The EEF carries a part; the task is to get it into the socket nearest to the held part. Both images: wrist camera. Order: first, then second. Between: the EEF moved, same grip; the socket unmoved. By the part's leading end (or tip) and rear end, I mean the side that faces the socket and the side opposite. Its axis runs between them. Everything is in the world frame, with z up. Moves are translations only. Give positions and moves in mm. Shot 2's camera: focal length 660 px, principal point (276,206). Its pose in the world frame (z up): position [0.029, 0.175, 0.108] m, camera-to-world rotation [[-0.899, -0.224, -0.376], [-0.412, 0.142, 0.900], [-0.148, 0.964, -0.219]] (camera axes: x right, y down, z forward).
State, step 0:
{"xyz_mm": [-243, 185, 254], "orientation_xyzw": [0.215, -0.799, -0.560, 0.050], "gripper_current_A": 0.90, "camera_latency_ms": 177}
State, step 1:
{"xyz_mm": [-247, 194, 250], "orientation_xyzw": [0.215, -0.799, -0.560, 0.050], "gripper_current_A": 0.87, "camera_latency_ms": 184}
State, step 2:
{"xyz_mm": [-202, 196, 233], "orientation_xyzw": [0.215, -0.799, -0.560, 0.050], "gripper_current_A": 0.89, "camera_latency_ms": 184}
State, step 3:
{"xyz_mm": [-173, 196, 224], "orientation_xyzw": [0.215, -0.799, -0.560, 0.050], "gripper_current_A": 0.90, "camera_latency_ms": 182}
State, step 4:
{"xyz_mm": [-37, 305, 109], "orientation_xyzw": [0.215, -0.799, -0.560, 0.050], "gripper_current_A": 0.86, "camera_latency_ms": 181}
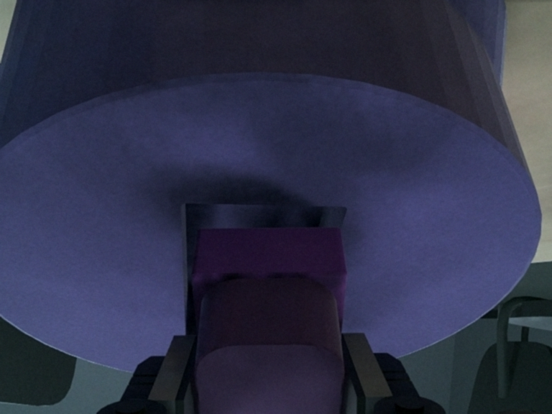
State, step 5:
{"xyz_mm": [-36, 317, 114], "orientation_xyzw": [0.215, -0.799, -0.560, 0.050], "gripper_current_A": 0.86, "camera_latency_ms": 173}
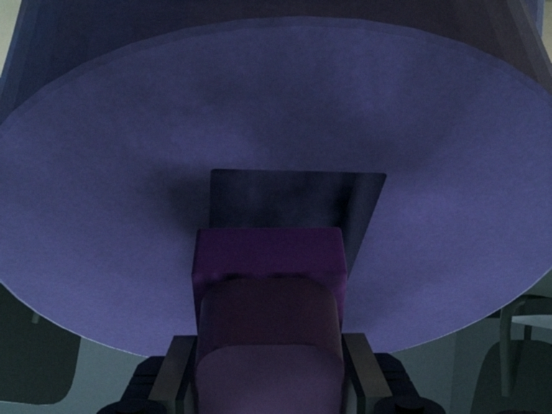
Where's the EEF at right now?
[-36, 317, 114]

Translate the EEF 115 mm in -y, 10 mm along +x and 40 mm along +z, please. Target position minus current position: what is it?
[10, -115, 40]

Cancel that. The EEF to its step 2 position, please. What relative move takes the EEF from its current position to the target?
[-166, -121, 119]
